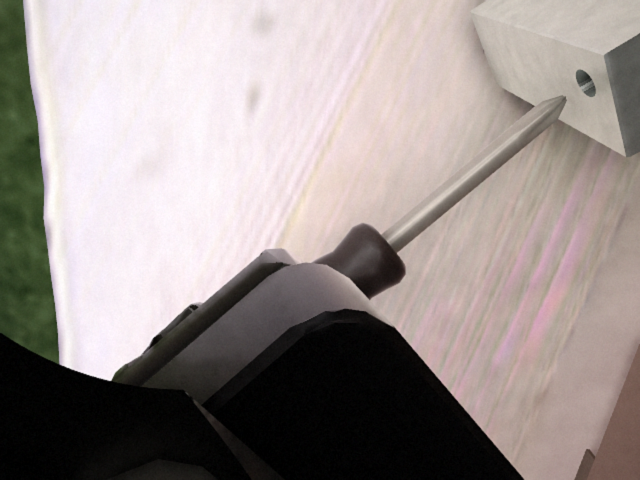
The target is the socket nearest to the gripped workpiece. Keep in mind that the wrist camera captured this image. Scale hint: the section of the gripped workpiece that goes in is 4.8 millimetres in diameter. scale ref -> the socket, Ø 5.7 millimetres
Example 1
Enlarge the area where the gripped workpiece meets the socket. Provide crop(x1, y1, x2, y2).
crop(380, 0, 630, 250)
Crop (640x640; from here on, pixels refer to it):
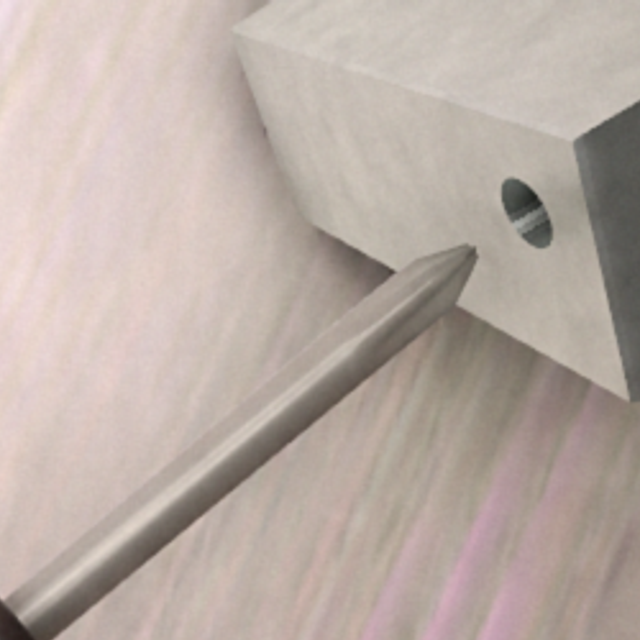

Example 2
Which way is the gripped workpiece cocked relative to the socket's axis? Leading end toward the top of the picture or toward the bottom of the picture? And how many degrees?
up, 10°

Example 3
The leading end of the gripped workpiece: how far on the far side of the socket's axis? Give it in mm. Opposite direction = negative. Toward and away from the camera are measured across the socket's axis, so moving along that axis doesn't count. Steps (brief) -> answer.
Leading end at x=474, y=248, socket at x=526, y=213
Gap along the axis ≈ 2.1 mm
Pushed straight in, it lands at x=499, y=233
Its miss has a component of 33.4 px to the far side
Scale that way ≈ 6.16 px/mm
Offset = 33.4 / 6.16 = 5.4 mm
Answer: 5.4

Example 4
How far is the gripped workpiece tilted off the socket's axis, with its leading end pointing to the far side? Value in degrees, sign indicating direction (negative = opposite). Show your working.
If it were straight, the gripped workpiece would be seen about 69° from end-on
It's seen about 62° from end-on
Its tail end leans 69 - 62 = 7° to the near side, so its leading end points to the far side
Answer: 7

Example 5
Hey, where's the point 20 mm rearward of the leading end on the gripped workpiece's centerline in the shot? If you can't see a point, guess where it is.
x=270, y=418

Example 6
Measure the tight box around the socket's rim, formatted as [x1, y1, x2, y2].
[501, 177, 552, 248]

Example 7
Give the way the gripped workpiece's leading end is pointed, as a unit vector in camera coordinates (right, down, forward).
[0.77, -0.64, -0.02]

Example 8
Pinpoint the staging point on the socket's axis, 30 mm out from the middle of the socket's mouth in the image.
x=153, y=432
